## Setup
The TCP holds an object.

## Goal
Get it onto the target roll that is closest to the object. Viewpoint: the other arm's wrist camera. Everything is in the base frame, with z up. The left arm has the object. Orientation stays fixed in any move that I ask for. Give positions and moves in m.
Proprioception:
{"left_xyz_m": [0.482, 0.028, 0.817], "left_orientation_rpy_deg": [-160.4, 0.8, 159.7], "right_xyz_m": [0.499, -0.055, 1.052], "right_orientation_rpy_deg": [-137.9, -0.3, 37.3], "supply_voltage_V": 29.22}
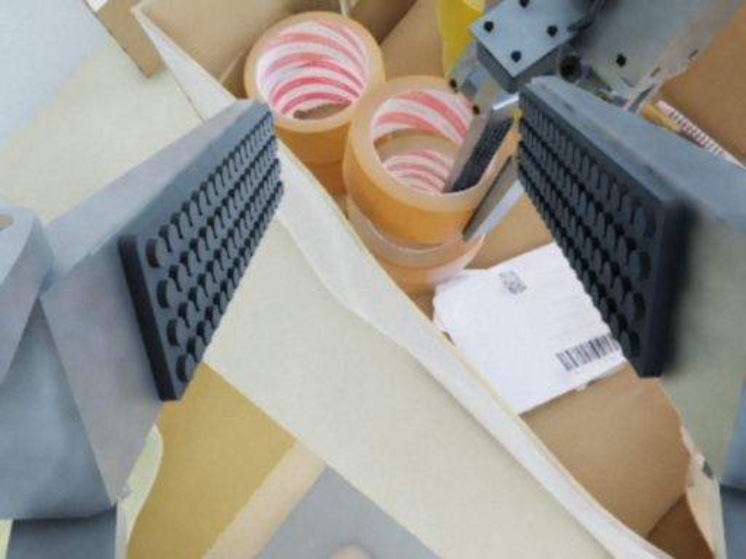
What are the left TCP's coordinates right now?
[0.482, 0.028, 0.817]
